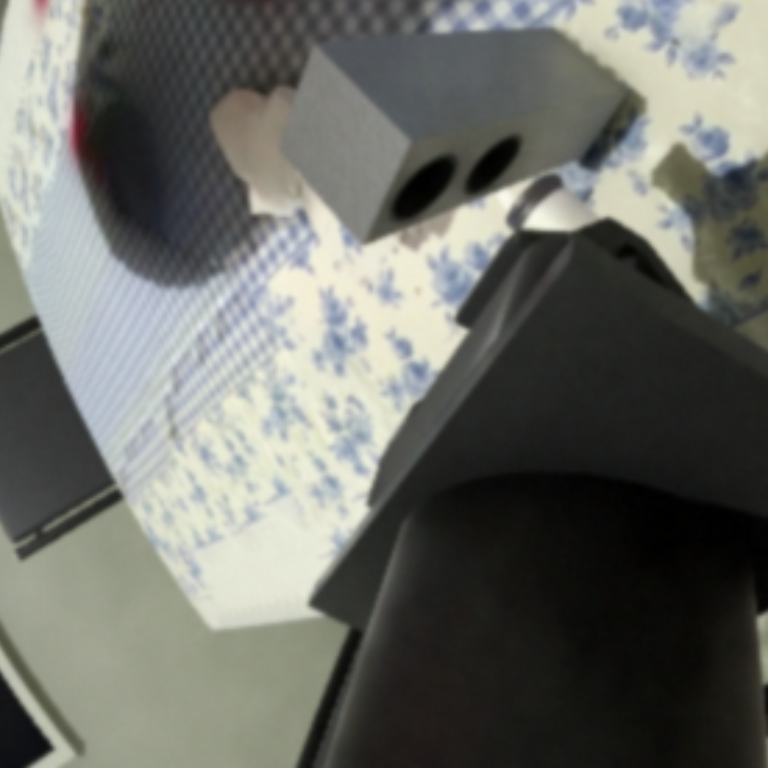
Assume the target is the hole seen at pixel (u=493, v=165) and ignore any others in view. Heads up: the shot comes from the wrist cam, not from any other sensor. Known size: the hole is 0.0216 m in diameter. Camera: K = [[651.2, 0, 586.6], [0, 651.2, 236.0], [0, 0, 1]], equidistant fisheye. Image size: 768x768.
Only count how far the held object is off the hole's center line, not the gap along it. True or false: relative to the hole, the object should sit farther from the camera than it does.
True
